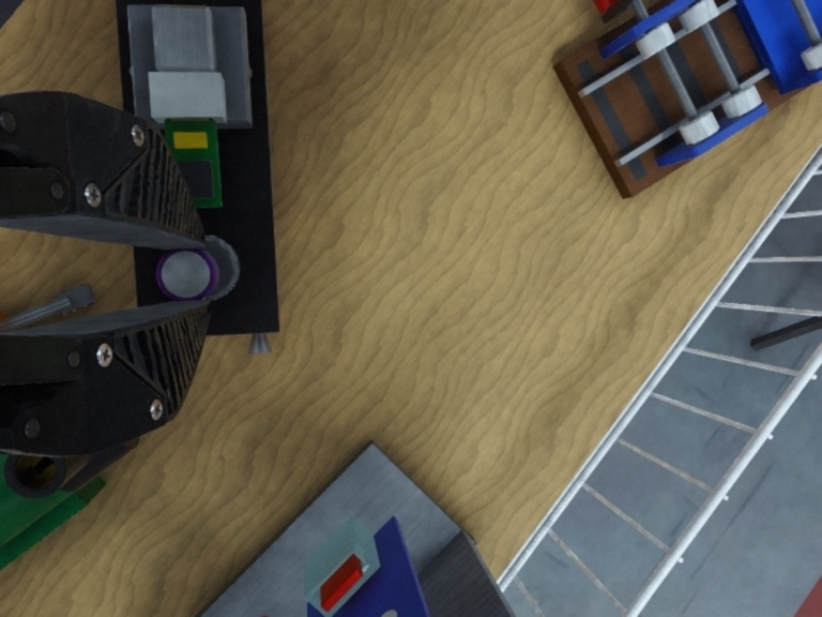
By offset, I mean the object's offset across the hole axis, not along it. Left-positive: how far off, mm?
2.7 mm

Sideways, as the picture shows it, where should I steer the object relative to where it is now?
Further right

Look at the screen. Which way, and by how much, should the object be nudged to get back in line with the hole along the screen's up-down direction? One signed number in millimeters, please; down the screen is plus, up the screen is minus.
-2.0 mm
